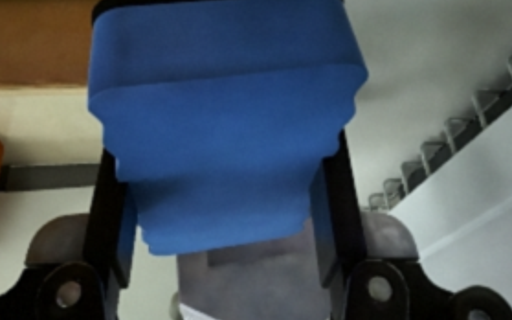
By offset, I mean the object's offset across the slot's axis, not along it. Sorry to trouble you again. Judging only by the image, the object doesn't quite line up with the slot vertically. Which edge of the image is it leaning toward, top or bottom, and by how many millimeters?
Bottom, 4.3 mm
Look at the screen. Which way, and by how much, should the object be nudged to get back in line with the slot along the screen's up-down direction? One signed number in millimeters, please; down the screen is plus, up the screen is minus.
-4.3 mm
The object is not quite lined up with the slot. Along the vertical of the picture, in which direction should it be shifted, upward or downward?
Upward
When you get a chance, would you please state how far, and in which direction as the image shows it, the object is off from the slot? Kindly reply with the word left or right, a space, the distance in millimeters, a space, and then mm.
left 18.8 mm
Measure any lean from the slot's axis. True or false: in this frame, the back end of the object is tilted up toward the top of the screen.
True
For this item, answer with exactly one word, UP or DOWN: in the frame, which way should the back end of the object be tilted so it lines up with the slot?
DOWN
